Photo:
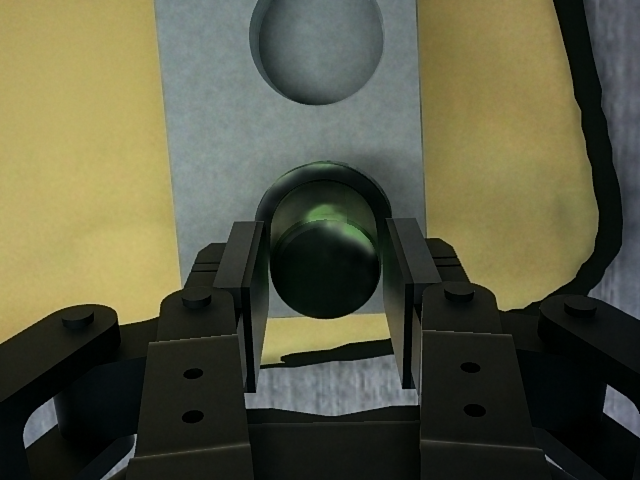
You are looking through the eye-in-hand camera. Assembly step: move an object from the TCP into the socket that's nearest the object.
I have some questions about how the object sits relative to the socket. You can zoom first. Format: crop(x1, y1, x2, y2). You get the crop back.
crop(220, 110, 460, 350)
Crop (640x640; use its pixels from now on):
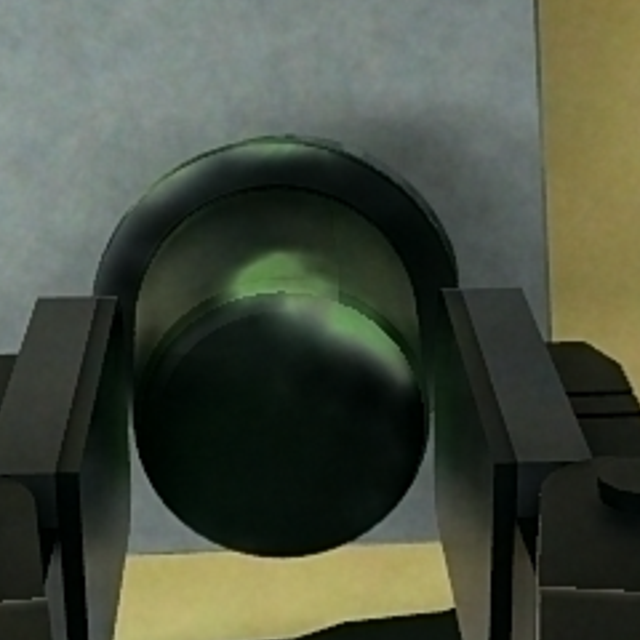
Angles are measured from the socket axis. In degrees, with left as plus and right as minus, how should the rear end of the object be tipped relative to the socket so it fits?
+5°
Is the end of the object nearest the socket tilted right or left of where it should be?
left
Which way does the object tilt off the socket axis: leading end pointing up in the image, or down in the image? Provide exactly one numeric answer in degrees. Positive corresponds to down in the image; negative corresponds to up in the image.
-10
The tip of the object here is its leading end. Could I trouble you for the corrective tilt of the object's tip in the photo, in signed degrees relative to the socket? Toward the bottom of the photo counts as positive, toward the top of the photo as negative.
+10°
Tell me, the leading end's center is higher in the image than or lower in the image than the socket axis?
Higher
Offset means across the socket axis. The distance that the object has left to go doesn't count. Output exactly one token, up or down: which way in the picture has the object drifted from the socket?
up
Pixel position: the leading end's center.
[275, 318]
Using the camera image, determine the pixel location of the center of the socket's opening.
[289, 309]
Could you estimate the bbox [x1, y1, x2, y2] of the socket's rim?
[116, 134, 464, 479]
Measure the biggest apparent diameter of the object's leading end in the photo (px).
368
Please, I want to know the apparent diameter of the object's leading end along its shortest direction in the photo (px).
348
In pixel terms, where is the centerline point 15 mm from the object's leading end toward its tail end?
[279, 372]
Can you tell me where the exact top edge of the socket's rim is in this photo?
[289, 134]
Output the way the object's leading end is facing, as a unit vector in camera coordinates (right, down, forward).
[-0.01, -0.32, 0.95]
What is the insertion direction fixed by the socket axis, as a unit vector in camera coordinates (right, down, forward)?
[0.07, -0.16, 0.98]
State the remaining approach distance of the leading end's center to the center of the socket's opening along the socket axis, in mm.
Hard to tell when looking along the axis: probably 18 to 39 mm. A side view would help.
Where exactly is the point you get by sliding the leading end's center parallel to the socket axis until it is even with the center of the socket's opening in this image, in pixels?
[289, 286]
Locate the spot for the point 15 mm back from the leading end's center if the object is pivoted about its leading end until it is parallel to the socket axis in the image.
[264, 343]
